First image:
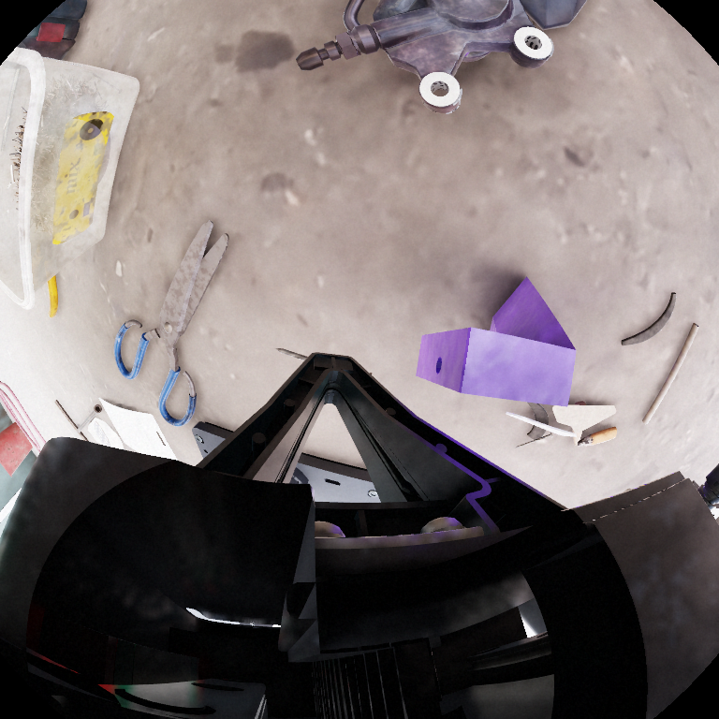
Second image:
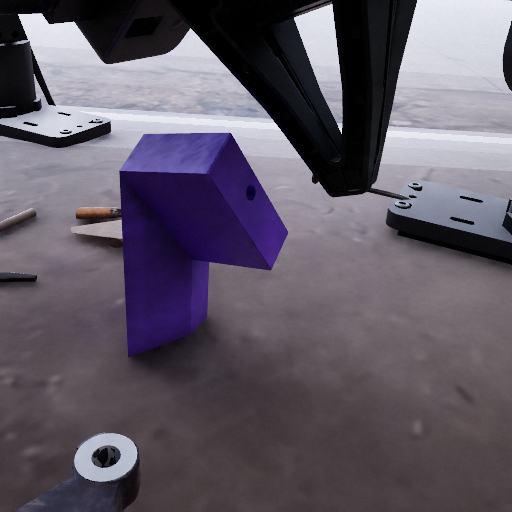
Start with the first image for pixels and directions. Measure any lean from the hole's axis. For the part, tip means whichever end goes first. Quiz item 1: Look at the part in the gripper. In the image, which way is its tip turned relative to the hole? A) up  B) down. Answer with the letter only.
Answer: B
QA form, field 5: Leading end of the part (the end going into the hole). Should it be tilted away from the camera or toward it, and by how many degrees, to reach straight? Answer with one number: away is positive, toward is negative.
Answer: 4°
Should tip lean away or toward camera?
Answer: away
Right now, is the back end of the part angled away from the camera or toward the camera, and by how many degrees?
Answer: Away from the camera, 4 degrees
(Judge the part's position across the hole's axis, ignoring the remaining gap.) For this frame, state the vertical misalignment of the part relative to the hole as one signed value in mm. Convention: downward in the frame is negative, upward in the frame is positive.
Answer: -8 mm
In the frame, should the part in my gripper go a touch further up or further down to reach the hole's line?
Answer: up
